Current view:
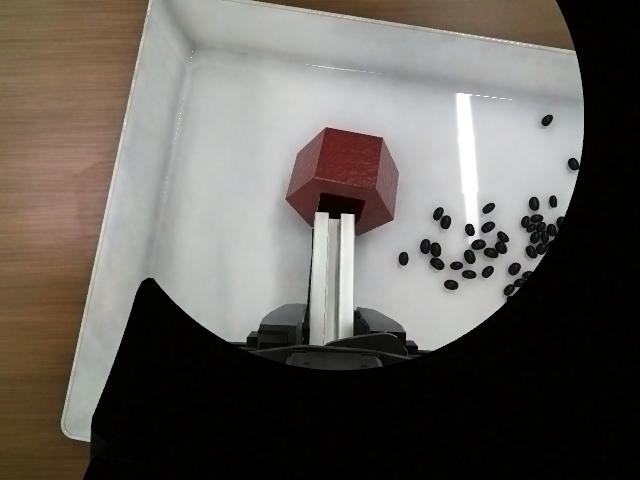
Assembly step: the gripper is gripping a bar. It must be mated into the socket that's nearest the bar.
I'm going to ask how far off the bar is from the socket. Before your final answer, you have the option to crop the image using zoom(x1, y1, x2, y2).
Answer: zoom(250, 180, 470, 400)
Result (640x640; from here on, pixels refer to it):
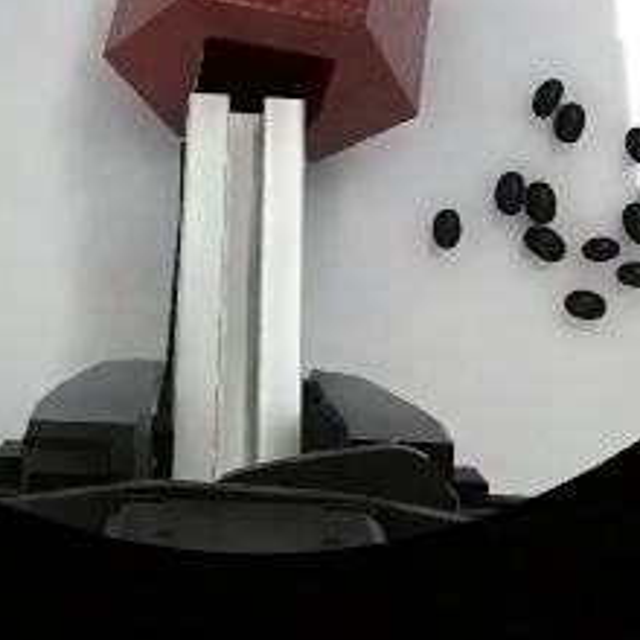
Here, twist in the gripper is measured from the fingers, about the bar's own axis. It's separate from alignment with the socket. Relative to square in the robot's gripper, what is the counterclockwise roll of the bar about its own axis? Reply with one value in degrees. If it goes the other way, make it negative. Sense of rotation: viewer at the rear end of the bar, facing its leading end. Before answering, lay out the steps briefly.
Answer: Across its leading end, its midline runs from [181, 122] to [296, 129]
Square in the fingers, that would run from [181, 123] to [296, 128]
So it's rolled about 2° clockwise
So: -2
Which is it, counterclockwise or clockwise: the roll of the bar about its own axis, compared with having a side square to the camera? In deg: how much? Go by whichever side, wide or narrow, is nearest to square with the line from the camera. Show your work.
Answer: Across its leading end, its midline runs from [181, 122] to [296, 129]
Square to the camera, that would run from [181, 124] to [296, 127]
So it's rolled about 3° clockwise
So: 3° clockwise
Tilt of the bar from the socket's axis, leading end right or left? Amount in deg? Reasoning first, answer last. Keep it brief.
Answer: Leading end at [239, 125]
50 mm back along its center line: [230, 400]
If it were straight, that would be at [187, 394]
The difference has a component of 42.7 px right
At about 6.21 px/mm, that's 42.7 / 6.21 = 6.9 mm
Its rear end leans asin(6.9 / 50) = 8° that way, so its leading end points left
So: 8° left
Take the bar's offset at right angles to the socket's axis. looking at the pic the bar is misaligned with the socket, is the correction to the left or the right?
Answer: to the right
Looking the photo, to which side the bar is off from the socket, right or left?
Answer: Left
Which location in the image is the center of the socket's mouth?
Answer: [259, 88]
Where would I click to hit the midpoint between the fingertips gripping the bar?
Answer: [232, 441]
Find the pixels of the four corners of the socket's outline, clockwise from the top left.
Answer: [199, 34], [337, 60], [312, 136], [190, 112]
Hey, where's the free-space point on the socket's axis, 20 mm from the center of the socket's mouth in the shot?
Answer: [241, 185]
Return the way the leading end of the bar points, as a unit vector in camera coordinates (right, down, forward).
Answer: [0.04, -0.90, 0.42]
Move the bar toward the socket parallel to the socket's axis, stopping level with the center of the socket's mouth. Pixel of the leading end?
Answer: [246, 87]
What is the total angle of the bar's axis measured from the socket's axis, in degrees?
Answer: 8
